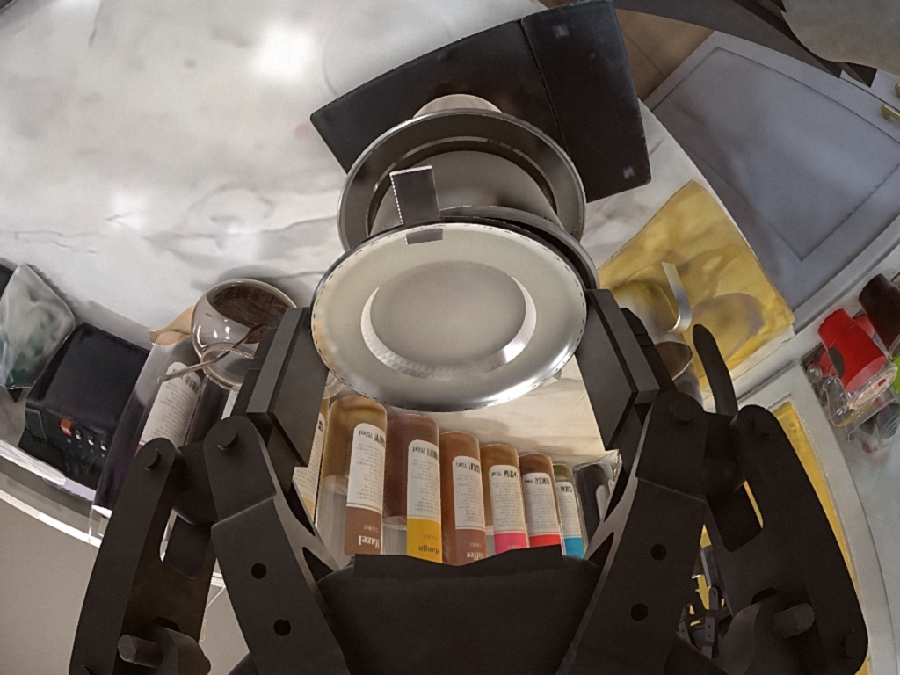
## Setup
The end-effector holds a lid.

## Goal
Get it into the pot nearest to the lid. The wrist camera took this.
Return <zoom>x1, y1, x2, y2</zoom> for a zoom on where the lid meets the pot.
<zoom>150, 0, 660, 510</zoom>
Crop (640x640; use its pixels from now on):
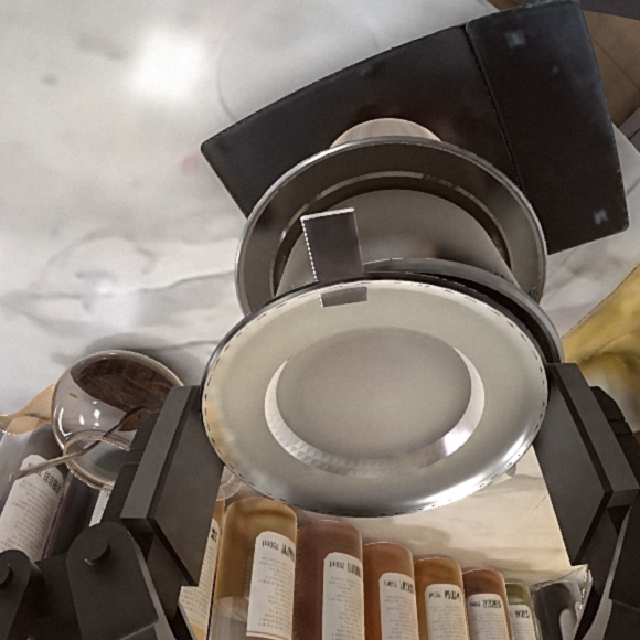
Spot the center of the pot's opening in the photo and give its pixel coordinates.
[406, 407]
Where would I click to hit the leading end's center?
[373, 394]
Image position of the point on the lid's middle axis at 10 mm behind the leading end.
[375, 429]
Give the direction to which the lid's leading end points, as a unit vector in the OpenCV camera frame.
[-0.04, -0.76, 0.65]
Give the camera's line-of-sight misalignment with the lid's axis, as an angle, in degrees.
45.8
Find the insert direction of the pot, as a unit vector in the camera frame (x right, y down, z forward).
[-0.04, -0.75, 0.66]
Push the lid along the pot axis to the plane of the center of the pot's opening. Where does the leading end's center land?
[373, 391]
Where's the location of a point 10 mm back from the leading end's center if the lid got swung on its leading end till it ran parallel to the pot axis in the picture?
[375, 429]
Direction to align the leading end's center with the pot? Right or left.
Right
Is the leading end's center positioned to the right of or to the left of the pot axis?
Left
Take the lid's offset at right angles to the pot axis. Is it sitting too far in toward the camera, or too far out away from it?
Too far in toward the camera
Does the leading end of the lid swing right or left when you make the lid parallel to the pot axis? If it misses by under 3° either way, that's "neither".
neither
